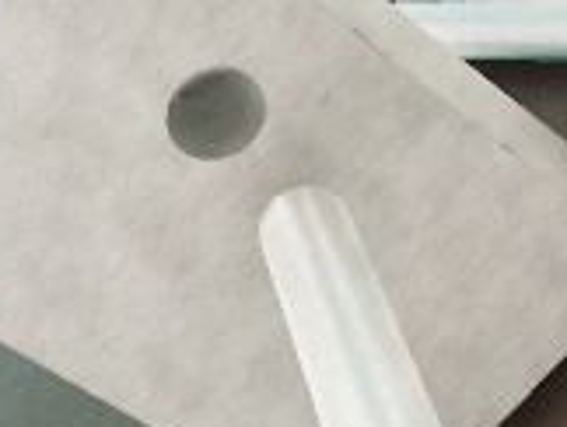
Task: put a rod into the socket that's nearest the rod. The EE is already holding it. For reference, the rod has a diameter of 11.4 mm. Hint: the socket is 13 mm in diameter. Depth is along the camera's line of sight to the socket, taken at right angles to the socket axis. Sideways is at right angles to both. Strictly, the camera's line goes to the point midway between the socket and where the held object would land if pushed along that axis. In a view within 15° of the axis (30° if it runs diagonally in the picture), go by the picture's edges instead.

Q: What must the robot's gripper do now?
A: Swing the rod's rear end 3 deg to the right and 10 deg away from the viewer, pivoting on its leading end. Shift the rod 3.3 mm to the left and 10.8 mm toward the viewer. Then guide it straight in.
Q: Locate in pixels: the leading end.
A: [305, 228]
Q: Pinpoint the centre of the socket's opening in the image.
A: [216, 114]
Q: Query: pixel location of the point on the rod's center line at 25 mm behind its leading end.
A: [337, 314]
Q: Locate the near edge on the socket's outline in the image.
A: [194, 73]
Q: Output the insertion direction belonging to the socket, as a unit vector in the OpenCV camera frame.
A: [-0.26, -0.60, 0.75]
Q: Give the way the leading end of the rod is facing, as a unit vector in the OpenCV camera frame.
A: [-0.15, -0.51, 0.85]
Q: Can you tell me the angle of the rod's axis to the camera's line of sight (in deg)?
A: 25
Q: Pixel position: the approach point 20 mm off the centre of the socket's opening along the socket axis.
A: [255, 191]
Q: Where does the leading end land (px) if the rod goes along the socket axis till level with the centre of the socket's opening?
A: [272, 166]
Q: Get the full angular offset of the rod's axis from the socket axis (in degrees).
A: 10
